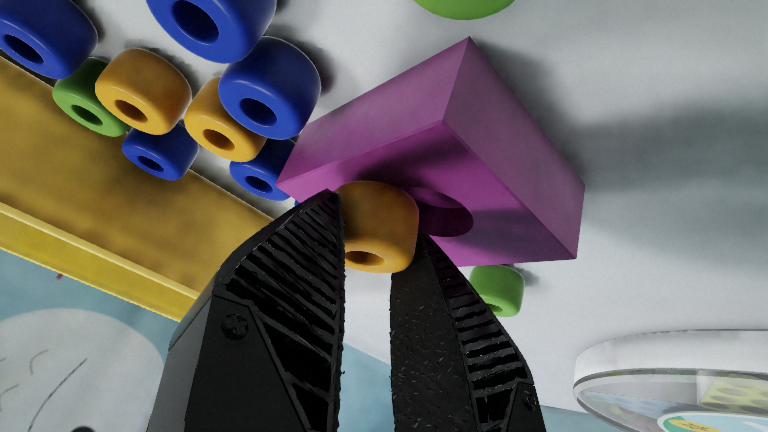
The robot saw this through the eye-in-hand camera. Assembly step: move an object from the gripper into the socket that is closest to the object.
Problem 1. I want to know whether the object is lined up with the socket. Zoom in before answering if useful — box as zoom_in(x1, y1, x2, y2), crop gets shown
zoom_in(210, 10, 550, 350)
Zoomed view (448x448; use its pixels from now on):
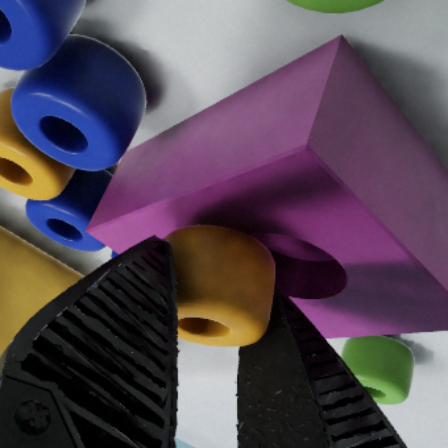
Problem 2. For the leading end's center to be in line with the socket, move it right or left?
Right
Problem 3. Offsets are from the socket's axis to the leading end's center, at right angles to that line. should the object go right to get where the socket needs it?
yes
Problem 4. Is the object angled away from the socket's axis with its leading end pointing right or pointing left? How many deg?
Left, 9°
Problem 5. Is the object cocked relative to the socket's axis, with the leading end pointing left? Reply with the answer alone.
Yes
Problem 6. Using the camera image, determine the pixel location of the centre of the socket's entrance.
(286, 268)
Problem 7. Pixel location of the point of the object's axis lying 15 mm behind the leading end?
(206, 311)
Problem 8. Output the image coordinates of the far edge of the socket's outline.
(274, 292)
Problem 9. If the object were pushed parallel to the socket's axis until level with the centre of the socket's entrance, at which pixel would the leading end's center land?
(221, 243)
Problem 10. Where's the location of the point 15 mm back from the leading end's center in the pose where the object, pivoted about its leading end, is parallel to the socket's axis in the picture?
(196, 308)
